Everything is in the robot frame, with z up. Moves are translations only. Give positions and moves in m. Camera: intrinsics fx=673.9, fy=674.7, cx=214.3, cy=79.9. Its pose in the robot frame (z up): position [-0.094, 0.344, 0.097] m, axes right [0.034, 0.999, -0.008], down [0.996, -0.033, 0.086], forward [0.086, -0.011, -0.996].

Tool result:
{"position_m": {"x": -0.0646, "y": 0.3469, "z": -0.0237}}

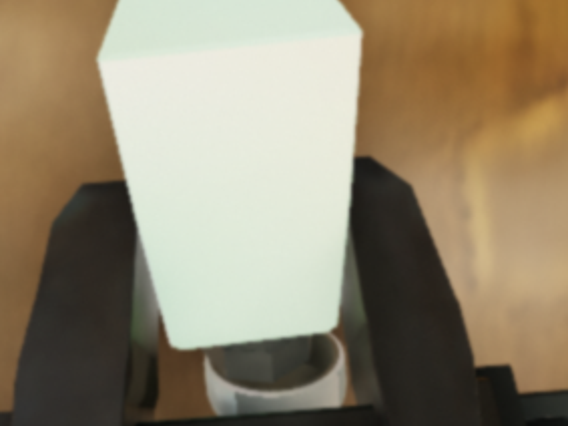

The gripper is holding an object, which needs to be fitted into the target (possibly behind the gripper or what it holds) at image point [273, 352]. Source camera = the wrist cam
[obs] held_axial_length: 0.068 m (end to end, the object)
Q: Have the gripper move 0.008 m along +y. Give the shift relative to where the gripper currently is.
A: {"x": 0.0000, "y": 0.0080, "z": 0.0000}

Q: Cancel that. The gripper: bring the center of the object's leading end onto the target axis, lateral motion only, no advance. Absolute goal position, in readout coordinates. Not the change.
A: {"x": -0.0648, "y": 0.3499, "z": -0.0240}
